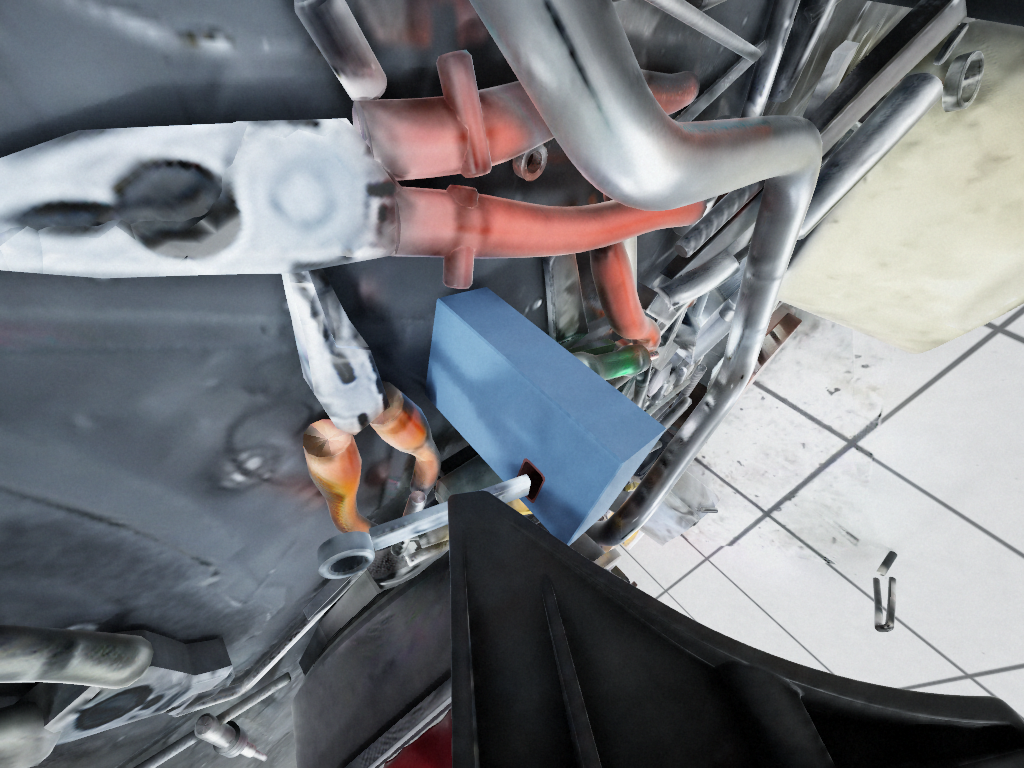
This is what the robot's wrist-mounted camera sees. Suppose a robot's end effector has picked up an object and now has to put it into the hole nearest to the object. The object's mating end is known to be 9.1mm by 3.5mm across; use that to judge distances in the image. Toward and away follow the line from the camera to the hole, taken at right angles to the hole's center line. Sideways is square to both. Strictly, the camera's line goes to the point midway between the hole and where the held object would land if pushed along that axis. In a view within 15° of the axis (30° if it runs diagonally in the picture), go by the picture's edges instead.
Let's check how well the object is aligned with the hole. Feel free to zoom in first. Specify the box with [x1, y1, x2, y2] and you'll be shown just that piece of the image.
[470, 410, 590, 530]
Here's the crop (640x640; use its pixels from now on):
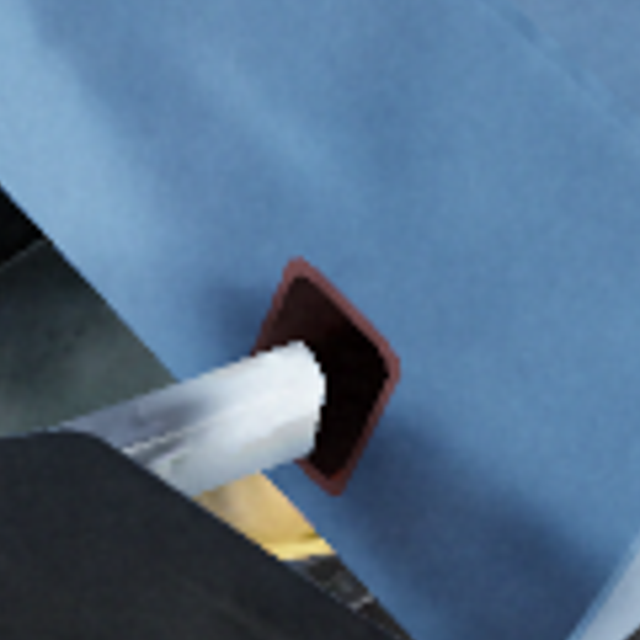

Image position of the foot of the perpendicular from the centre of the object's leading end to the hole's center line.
(245, 426)

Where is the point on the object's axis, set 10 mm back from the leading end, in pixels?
(159, 450)

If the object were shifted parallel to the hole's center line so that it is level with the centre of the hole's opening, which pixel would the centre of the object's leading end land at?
(377, 349)

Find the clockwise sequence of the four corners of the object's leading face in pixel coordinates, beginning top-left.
(300, 335), (324, 381), (310, 458), (287, 413)

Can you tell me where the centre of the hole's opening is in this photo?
(316, 379)

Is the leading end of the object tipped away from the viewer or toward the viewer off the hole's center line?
Toward

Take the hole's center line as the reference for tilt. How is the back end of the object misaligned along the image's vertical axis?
Tilted up

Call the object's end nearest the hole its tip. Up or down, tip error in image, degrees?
Down 13°

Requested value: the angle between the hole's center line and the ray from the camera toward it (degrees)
56

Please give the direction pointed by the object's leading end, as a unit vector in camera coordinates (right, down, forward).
[0.91, -0.24, 0.33]

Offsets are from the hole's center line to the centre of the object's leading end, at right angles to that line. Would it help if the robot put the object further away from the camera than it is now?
Yes

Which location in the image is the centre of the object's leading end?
(305, 397)

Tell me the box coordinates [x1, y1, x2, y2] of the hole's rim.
[244, 264, 395, 489]
